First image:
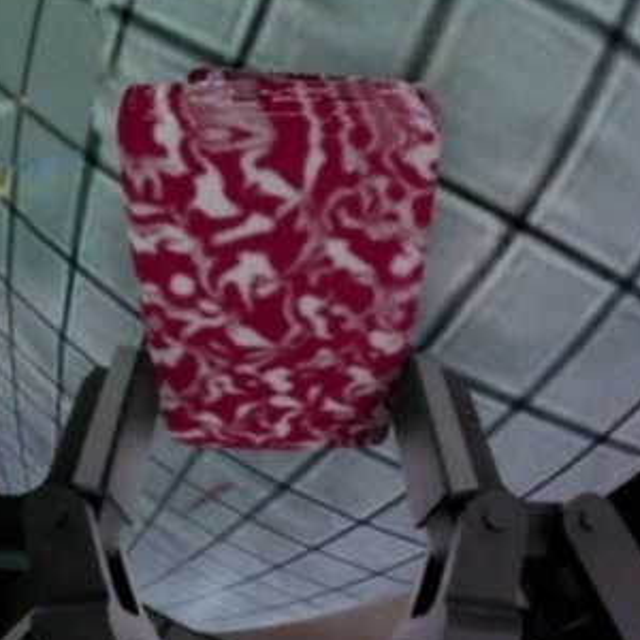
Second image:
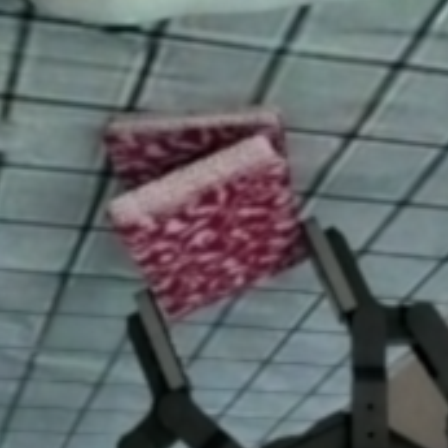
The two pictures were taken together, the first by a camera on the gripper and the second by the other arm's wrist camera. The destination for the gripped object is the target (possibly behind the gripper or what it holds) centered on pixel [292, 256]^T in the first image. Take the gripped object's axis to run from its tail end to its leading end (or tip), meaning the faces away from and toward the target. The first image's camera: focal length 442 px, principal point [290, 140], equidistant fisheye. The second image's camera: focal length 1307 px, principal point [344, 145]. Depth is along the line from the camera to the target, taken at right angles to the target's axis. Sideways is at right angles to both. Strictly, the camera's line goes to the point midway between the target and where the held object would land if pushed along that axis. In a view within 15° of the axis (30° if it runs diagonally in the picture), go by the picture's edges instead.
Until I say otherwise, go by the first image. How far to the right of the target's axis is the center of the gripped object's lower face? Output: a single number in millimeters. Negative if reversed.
0
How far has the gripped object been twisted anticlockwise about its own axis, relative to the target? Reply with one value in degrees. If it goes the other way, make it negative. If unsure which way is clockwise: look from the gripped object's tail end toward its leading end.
2
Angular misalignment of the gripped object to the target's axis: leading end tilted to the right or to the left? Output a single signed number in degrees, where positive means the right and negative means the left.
-18
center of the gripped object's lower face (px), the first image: [272, 286]
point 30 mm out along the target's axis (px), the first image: [239, 324]
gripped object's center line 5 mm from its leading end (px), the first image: [272, 298]
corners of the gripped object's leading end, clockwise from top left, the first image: [121, 84], [419, 81], [381, 411], [170, 413]
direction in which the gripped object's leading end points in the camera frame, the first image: [-0.03, -0.24, 0.97]
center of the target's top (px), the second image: [207, 186]
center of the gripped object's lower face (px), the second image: [208, 223]
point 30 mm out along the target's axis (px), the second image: [207, 264]
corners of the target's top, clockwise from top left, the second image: [98, 134], [275, 120], [299, 230], [149, 242]
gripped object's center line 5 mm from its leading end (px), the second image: [213, 235]
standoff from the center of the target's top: 14 mm
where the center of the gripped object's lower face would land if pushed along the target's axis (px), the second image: [208, 186]
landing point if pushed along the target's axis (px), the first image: [294, 257]
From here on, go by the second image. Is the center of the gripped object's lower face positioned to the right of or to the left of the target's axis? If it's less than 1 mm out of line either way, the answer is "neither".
neither
